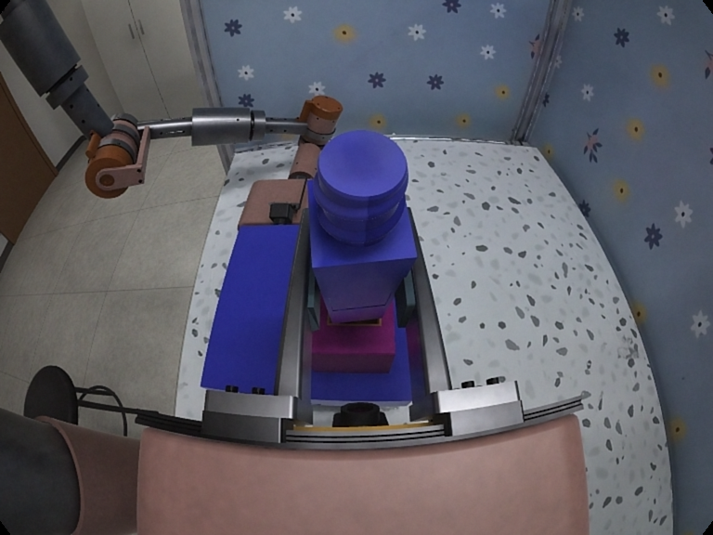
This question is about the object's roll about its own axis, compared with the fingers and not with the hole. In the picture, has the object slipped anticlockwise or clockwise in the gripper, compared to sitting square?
anticlockwise
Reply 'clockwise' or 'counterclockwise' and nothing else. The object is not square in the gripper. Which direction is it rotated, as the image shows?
counterclockwise
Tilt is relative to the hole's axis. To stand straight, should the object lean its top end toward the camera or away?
away
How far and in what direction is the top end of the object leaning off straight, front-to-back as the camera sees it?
14° toward the camera
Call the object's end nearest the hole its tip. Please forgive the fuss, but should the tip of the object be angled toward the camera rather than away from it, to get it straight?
Yes
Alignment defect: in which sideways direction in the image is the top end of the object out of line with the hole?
Right
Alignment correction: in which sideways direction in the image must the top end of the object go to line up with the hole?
Left
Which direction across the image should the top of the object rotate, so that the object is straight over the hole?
Left
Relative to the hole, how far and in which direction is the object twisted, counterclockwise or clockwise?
It's twisted 8° counterclockwise.
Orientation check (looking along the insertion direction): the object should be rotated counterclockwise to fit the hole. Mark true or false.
False
